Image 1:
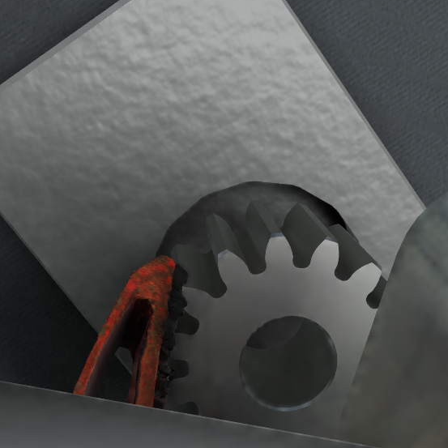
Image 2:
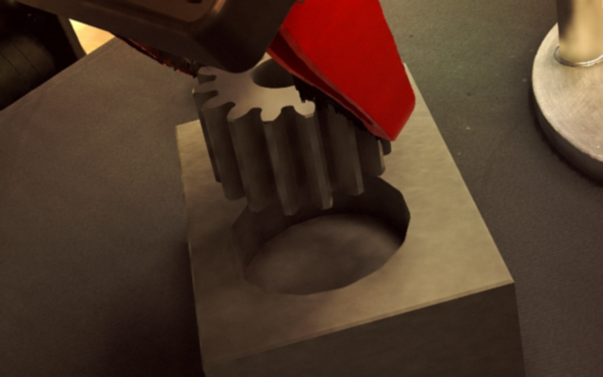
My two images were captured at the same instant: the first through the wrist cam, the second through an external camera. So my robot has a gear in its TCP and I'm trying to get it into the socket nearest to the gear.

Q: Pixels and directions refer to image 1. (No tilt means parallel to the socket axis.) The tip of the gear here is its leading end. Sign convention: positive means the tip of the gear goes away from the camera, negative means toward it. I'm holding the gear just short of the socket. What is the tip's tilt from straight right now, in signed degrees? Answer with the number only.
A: 1.9
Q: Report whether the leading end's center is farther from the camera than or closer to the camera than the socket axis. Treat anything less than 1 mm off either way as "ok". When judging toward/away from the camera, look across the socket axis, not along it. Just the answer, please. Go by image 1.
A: Closer
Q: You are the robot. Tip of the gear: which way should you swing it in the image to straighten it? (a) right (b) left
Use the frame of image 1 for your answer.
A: a
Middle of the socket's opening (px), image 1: (259, 288)
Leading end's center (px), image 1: (265, 309)
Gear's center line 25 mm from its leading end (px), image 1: (288, 363)
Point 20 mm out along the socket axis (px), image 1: (270, 326)
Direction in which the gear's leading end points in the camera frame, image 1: [-0.15, -0.14, 0.98]
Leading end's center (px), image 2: (302, 160)
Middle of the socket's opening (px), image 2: (317, 228)
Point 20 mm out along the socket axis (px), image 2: (300, 165)
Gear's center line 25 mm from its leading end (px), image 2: (284, 70)
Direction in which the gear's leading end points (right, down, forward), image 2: [0.16, 0.79, 0.59]
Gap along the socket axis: 19.1 mm
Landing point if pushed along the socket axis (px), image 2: (318, 220)
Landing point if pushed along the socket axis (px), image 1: (255, 275)
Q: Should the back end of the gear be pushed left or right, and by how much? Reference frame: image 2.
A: Left, 3.0°
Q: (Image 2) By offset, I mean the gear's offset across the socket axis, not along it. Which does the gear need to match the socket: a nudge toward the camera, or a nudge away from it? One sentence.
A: It needs a nudge toward the camera.
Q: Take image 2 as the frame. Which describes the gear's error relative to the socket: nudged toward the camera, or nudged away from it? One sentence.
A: It's nudged away from the camera.
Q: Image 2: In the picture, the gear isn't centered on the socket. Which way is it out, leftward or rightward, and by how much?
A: Rightward, 0.9 mm
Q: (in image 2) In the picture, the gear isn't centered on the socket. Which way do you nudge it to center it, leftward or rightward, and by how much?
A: Leftward, 0.9 mm
